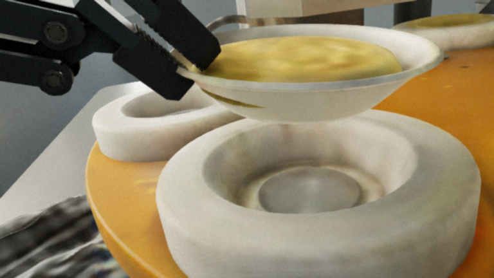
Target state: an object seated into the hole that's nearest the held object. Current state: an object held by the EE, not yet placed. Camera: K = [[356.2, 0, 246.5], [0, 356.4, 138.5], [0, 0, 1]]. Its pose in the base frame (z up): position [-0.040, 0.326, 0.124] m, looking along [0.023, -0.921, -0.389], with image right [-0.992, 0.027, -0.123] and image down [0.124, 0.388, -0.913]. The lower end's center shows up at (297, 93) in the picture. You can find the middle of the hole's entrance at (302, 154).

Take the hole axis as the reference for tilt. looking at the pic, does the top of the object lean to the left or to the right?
right
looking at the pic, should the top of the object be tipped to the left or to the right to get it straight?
left
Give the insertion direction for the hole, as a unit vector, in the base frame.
[0.00, 0.00, -1.00]
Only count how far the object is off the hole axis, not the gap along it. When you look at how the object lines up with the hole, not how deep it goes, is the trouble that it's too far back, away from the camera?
No
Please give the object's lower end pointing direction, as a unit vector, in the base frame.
[0.07, -0.06, -1.00]
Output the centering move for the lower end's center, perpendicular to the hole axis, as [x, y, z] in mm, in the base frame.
[-1.4, -6.3, 0.0]
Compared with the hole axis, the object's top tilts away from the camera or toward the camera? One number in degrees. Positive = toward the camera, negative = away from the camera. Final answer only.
2.8
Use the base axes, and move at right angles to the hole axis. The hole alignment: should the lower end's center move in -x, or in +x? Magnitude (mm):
-x, 1.4 mm
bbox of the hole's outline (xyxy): [203, 118, 413, 213]
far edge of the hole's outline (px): (300, 118)
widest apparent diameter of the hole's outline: 211 px
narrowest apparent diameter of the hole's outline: 95 px
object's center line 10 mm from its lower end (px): (297, 61)
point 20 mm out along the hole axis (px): (299, 99)
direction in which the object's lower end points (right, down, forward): [0.05, 0.90, 0.44]
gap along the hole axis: 23.9 mm
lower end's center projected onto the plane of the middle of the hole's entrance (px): (301, 162)
